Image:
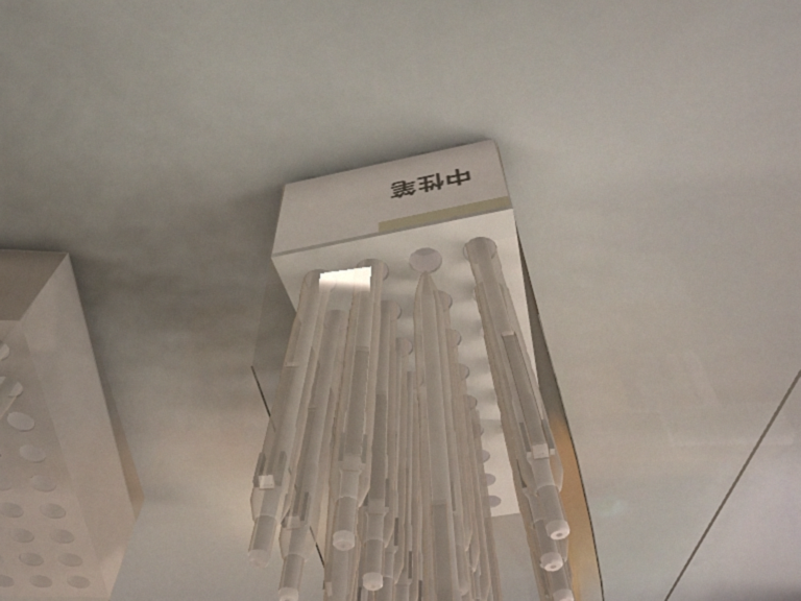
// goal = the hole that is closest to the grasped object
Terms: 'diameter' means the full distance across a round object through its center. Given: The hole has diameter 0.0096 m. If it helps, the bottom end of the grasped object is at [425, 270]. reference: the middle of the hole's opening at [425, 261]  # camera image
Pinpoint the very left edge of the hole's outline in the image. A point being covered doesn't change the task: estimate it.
[410, 262]

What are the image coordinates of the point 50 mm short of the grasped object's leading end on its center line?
[433, 396]

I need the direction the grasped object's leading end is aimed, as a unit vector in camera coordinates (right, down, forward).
[-0.02, -0.68, 0.73]

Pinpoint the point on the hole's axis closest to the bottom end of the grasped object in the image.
[425, 264]

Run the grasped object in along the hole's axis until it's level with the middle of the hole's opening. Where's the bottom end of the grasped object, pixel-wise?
[425, 267]

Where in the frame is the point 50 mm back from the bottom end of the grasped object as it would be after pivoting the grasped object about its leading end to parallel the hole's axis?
[435, 393]

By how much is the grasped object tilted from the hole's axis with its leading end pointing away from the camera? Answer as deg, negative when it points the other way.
-1

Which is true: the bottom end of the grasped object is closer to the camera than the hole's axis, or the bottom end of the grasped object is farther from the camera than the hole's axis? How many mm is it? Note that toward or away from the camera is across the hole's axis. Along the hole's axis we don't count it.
farther, 2.7 mm

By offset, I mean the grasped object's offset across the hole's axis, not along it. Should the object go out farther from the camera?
No

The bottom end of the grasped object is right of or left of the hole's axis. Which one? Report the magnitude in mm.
left, 0.3 mm

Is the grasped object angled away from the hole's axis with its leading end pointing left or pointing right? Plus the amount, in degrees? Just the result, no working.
0°

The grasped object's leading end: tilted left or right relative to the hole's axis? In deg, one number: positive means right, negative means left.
0
